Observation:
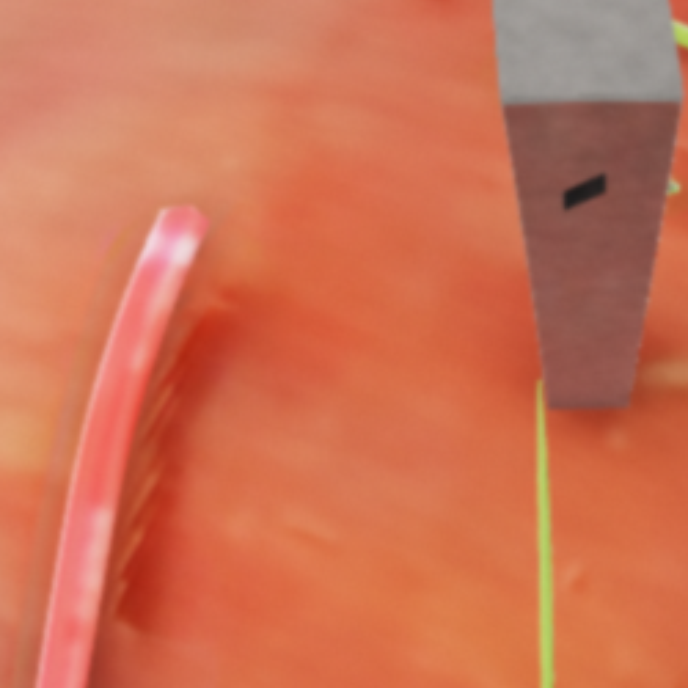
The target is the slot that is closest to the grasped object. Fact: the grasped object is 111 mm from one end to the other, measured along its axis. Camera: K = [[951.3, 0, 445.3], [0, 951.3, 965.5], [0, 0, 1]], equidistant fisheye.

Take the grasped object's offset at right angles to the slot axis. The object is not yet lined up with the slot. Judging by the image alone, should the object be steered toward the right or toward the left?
Toward the right
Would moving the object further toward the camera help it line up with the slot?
Yes
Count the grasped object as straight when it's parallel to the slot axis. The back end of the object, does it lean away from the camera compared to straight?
No
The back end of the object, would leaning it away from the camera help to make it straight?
Yes
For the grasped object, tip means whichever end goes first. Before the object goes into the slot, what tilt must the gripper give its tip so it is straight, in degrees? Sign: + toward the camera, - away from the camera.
+7.7°
